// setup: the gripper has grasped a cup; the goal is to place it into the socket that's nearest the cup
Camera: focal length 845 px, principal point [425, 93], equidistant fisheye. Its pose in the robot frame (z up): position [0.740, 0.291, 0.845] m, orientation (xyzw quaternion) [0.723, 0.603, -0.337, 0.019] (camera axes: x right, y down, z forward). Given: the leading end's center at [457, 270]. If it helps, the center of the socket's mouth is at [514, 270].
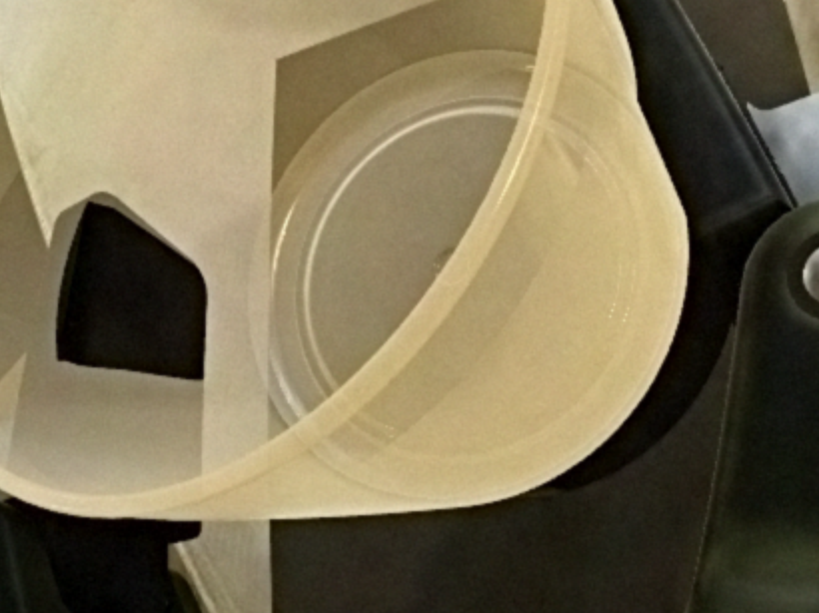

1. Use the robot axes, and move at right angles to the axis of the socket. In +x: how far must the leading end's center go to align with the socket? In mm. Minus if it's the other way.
-3.1
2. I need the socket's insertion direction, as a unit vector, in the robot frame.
[0.00, 0.00, -1.00]
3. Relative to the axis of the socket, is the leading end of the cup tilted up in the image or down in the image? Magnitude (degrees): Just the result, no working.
Down, 5°
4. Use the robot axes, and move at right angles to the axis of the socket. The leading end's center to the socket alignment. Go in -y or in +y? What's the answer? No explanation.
+y
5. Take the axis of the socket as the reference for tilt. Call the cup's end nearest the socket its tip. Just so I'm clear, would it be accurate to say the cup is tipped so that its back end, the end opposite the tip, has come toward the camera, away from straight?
Yes
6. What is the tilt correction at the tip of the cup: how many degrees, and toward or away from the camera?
4° toward the camera
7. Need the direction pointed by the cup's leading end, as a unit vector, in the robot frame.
[0.04, -0.10, -0.99]
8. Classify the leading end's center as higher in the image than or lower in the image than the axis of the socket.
Lower
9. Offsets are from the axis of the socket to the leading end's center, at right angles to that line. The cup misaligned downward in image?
Yes
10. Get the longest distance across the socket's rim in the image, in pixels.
446 px
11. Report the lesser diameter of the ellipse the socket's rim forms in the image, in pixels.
394 px
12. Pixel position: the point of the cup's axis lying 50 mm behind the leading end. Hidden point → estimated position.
[209, 103]
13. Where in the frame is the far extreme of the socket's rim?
[355, 197]
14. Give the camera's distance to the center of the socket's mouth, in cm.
12.2 cm
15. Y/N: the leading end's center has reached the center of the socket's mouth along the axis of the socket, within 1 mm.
No
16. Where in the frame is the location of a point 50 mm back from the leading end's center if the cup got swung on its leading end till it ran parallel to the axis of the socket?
[164, 136]
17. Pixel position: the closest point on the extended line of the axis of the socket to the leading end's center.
[463, 245]
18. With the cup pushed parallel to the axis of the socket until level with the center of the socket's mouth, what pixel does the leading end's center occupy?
[509, 292]
